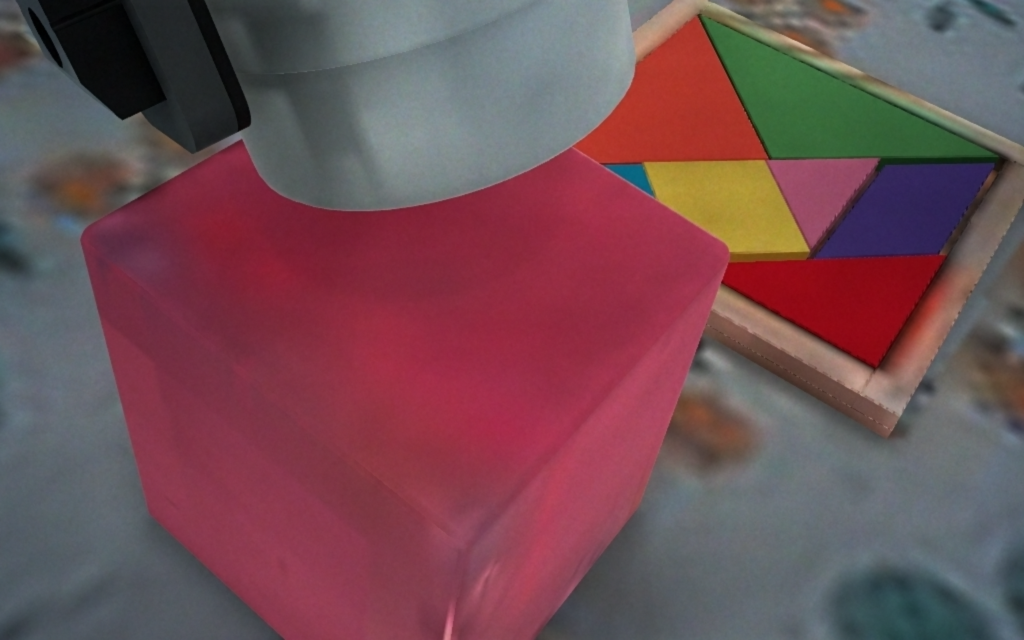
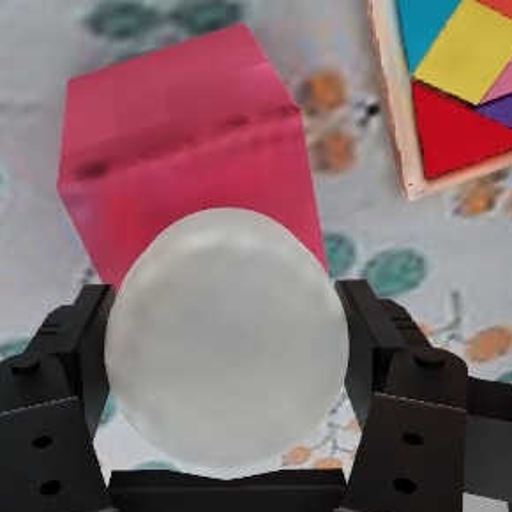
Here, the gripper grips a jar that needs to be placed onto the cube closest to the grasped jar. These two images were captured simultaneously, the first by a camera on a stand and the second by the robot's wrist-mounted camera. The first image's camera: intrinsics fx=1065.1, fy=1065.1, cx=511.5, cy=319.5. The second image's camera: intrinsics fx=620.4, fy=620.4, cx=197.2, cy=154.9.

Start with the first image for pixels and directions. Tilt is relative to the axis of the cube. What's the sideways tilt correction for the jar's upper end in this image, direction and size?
Right, 21.6°

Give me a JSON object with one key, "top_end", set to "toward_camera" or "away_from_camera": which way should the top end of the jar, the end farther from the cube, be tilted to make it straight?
{"top_end": "toward_camera"}
